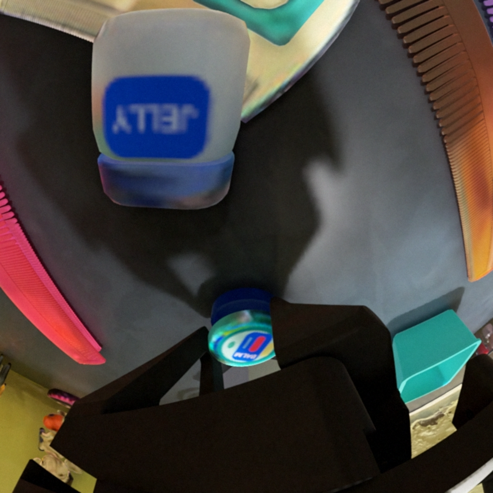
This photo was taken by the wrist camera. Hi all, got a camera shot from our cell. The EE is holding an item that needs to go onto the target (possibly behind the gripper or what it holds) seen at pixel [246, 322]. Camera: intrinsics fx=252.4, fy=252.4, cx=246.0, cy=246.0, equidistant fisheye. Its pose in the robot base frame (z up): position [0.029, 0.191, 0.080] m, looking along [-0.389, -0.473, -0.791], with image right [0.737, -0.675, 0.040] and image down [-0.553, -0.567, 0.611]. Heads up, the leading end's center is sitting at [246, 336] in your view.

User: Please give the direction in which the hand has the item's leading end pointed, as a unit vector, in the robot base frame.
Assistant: [-0.15, 0.00, -0.99]

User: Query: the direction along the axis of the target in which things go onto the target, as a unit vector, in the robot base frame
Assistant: [0.00, 0.00, -1.00]

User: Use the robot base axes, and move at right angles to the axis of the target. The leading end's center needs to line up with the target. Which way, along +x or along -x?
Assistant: +x

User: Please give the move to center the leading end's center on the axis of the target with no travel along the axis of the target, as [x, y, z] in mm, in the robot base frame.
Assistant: [1.3, 1.1, 0.0]

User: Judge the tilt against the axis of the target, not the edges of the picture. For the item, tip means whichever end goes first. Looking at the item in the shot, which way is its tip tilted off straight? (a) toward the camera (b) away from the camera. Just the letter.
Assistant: b

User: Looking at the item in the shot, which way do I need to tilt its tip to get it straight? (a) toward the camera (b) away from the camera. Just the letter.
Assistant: a

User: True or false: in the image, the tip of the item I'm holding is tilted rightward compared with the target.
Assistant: False

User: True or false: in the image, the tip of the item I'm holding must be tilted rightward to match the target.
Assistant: True

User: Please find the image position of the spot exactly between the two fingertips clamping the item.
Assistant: [243, 323]

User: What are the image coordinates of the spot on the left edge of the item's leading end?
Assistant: [208, 340]

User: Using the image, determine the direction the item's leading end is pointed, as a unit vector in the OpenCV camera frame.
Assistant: [-0.15, -0.52, 0.84]

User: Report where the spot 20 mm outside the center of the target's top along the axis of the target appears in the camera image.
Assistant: [248, 358]

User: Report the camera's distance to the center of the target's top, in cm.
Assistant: 12.4 cm

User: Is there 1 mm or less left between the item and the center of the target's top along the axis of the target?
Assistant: no

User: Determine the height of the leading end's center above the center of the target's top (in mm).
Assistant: 7.1

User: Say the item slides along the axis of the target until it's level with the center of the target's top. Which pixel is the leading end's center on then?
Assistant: [246, 324]

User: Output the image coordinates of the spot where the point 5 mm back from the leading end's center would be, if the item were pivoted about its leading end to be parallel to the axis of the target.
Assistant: [247, 345]
